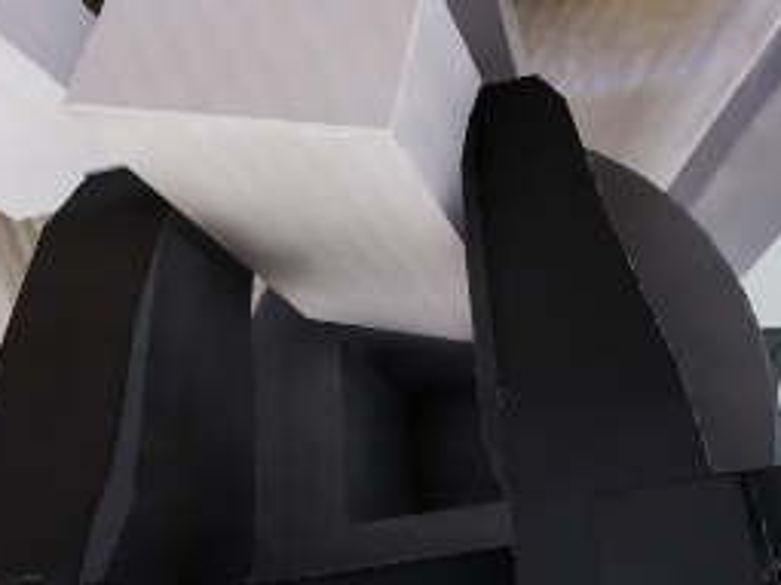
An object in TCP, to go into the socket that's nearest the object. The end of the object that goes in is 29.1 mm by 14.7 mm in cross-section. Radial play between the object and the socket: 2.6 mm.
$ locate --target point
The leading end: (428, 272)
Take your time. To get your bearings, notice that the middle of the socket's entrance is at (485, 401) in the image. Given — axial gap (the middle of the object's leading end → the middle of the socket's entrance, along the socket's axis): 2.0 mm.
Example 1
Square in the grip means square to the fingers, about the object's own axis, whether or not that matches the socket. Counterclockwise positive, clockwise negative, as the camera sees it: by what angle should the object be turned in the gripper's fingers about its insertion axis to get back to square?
16.7°
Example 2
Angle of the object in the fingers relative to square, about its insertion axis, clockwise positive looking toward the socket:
+16.7°
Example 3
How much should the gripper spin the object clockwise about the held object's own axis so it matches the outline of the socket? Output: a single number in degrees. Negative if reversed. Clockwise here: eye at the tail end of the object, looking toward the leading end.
-16.7
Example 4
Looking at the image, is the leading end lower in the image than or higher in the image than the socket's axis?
higher
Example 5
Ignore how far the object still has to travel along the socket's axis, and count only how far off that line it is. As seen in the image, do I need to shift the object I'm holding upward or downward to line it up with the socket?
downward
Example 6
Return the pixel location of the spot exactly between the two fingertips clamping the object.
(344, 147)
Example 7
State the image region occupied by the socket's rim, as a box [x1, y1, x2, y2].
[339, 285, 653, 525]
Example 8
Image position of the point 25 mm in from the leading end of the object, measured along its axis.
(369, 197)
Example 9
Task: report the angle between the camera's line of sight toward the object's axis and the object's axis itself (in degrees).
22.6
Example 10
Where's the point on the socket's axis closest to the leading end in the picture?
(481, 397)
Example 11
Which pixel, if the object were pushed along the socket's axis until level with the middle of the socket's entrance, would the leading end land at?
(432, 277)
